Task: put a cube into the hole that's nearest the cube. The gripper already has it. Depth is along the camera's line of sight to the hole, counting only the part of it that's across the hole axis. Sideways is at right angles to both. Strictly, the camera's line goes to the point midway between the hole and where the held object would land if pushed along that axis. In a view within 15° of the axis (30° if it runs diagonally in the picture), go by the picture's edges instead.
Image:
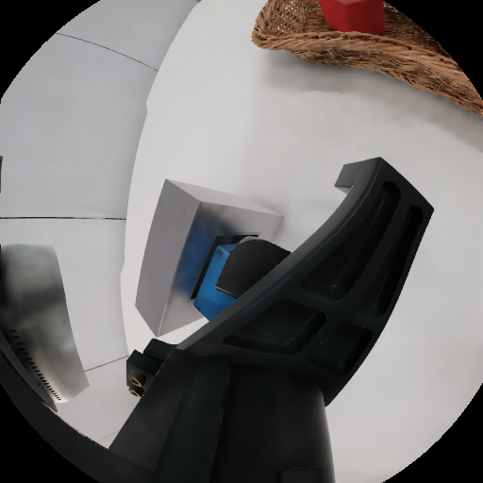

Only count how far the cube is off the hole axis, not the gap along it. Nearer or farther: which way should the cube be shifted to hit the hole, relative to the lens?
Nearer
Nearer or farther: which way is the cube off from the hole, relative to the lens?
Farther
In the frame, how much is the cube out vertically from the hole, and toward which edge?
3 mm, toward the bottom edge
